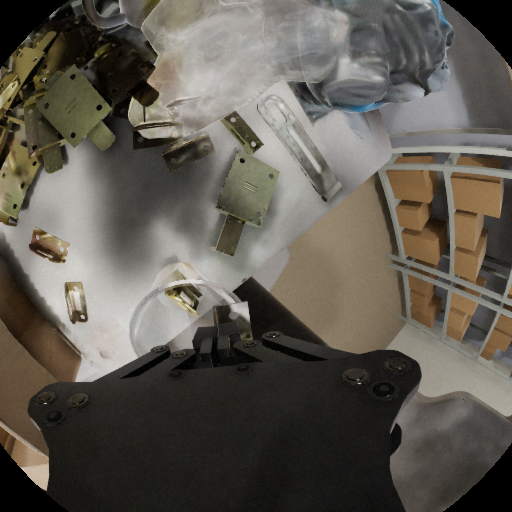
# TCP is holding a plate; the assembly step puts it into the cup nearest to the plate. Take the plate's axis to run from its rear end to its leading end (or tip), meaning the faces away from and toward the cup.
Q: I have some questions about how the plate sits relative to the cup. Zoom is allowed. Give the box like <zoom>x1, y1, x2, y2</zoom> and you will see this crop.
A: <zoom>80, 170, 360, 450</zoom>
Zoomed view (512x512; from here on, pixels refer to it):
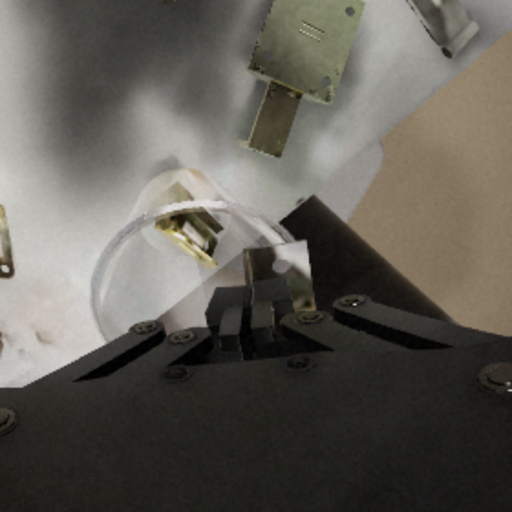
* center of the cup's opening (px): (204, 308)
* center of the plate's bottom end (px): (285, 310)
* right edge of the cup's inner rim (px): (303, 272)
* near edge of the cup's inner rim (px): (166, 215)
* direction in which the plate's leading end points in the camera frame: [-0.15, -0.12, 0.98]
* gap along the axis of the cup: 15.6 mm
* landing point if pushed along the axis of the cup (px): (269, 281)
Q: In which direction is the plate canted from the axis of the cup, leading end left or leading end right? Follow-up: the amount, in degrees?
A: right, 12°
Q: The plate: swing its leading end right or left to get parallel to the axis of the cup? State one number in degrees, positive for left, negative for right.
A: +12
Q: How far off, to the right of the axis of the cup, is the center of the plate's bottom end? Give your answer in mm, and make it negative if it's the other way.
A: +22.0
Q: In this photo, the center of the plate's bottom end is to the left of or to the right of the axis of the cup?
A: right
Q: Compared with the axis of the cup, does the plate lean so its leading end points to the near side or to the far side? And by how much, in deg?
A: far side, 12°
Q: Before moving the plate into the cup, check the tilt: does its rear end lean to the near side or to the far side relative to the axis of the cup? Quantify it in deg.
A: near side, 12°
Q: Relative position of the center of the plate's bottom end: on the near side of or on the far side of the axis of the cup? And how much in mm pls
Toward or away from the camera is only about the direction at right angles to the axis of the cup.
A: near side, 1.4 mm
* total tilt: 17°
